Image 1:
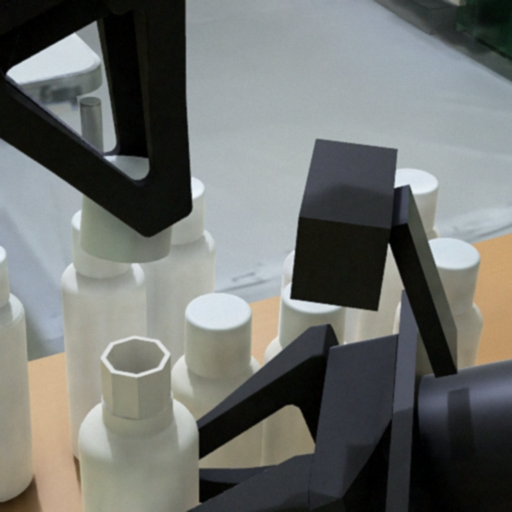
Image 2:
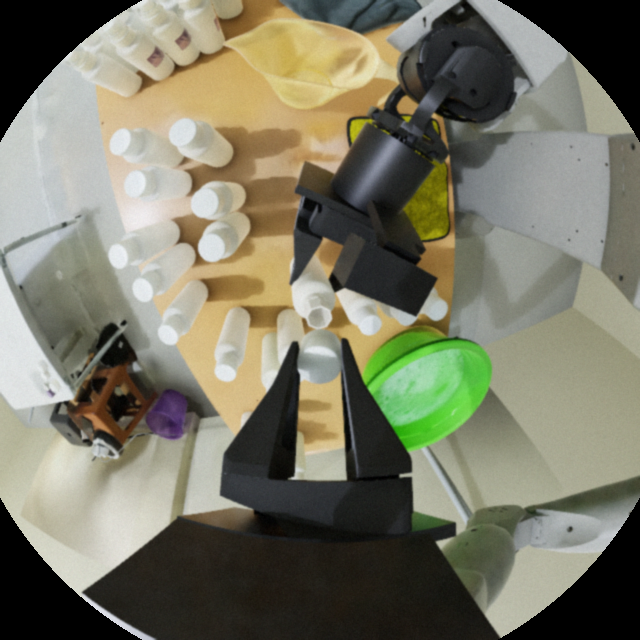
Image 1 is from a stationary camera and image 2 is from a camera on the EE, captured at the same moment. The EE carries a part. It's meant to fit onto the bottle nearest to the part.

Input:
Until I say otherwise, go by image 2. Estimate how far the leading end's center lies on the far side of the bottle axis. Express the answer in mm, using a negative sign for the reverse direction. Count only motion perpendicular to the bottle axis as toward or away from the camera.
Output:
0.5

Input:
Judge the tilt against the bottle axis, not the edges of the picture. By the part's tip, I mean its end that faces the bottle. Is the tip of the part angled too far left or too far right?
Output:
Too far right

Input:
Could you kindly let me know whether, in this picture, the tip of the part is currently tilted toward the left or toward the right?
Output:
The tip is tilted toward the right.

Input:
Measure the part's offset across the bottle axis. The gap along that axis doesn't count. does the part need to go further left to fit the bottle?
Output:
no

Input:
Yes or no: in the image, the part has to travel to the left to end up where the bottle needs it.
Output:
No

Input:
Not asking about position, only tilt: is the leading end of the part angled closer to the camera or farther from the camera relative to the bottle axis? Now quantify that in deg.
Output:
10° farther

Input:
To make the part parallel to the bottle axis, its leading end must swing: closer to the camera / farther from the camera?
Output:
closer
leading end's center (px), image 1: (124, 247)
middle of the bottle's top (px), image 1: (135, 356)
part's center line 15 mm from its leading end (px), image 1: (129, 195)
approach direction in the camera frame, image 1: [-0.03, 0.85, 0.53]
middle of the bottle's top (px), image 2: (319, 317)
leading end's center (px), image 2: (320, 347)
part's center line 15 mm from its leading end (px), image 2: (319, 359)
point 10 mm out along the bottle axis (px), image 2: (321, 324)
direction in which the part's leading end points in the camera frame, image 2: [0.04, -0.37, 0.93]
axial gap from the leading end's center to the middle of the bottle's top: 34.7 mm
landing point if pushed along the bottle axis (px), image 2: (313, 319)
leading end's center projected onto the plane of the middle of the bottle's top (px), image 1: (128, 348)
